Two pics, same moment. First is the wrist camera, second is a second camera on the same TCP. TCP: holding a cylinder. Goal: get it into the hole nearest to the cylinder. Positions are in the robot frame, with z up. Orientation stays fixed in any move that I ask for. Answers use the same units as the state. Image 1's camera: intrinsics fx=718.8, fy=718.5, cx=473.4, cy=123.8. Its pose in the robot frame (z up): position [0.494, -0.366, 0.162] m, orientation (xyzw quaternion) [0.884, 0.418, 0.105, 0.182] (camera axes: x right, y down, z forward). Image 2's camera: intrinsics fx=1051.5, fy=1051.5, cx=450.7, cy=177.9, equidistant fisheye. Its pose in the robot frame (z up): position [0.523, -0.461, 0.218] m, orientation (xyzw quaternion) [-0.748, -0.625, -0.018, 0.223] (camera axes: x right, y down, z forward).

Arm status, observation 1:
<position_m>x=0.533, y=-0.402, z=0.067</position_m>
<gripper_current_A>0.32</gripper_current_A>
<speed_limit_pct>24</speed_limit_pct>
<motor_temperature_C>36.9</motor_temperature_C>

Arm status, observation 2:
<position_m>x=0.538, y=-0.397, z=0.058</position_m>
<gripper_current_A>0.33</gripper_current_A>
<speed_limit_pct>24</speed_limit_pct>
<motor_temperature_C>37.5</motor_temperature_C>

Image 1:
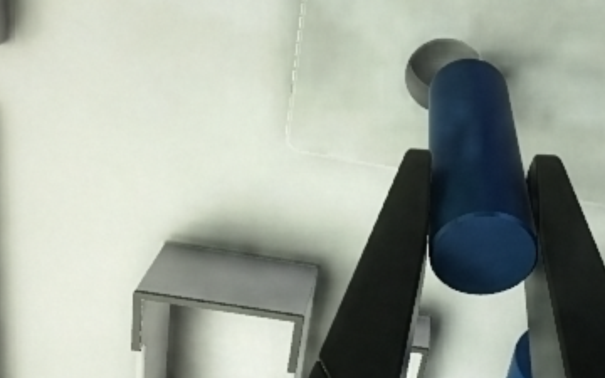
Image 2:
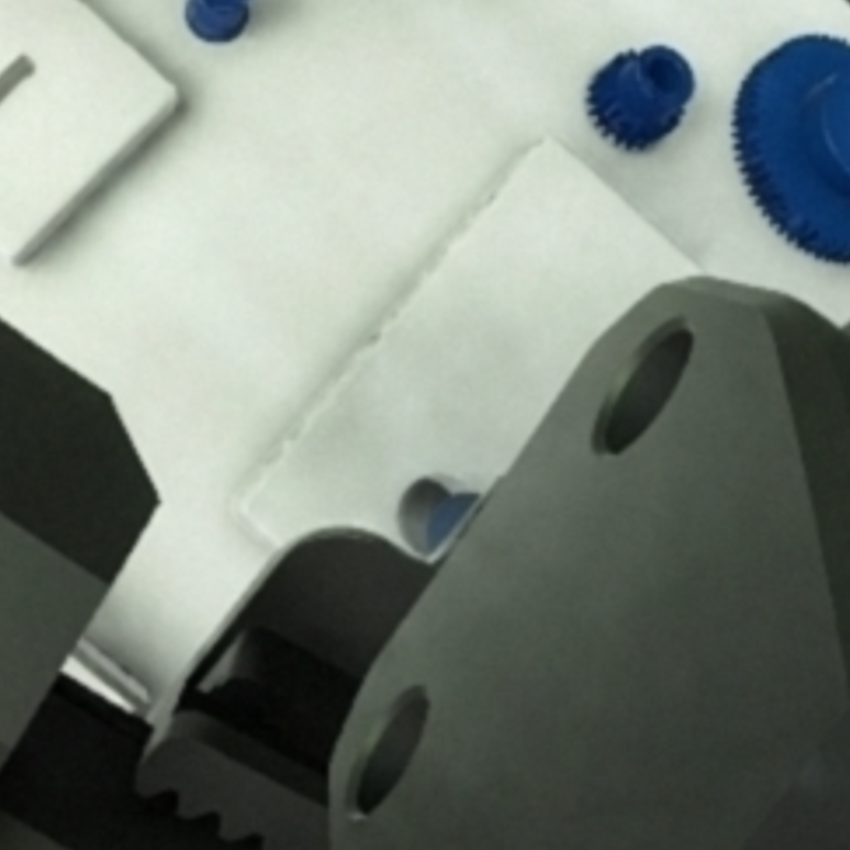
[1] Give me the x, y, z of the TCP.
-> x=0.538, y=-0.397, z=0.058
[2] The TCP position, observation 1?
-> x=0.533, y=-0.402, z=0.067
